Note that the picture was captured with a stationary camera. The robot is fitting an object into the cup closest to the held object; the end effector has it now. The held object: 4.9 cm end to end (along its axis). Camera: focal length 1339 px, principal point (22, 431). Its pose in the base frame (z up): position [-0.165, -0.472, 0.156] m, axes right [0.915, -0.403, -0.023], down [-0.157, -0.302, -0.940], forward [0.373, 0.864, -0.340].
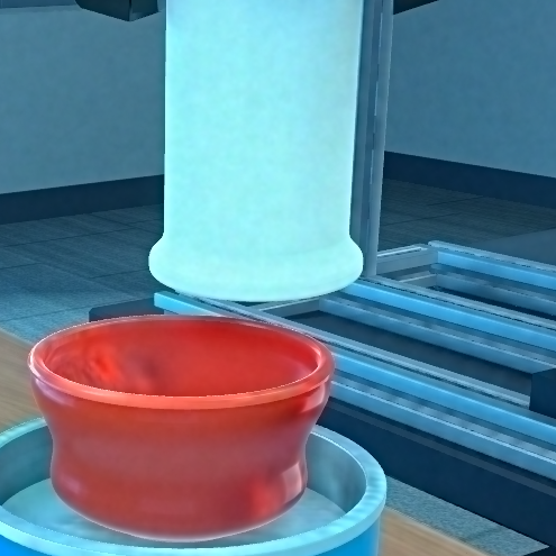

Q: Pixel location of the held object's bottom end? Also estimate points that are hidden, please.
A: (254, 269)

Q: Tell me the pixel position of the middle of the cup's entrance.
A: (179, 352)

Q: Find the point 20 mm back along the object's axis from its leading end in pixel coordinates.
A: (258, 125)

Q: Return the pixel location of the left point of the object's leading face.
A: (149, 268)

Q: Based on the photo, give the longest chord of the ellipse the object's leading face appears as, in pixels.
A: 213

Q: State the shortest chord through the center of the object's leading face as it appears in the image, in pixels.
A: 64

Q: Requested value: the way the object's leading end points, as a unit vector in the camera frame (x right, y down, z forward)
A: [0.04, 0.91, 0.41]

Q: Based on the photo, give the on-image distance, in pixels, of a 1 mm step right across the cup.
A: 6.4

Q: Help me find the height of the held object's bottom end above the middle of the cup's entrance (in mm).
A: 17.1

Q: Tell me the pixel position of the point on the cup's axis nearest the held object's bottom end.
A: (181, 244)

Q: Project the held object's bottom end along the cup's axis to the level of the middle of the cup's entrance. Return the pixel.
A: (250, 385)

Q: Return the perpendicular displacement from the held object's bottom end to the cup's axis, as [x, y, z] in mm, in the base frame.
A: [-0.4, 19.4, 0.0]

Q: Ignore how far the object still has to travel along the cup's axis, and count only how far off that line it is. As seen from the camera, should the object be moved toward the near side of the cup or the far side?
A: far

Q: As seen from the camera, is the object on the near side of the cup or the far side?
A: near

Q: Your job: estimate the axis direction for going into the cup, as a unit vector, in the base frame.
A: [0.00, 0.00, -1.00]

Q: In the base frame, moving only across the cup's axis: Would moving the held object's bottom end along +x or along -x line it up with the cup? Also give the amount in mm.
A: 0.4 mm -x

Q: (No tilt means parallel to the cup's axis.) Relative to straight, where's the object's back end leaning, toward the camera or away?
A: It's leaning toward the camera.

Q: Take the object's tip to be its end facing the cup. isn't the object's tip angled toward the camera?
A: no
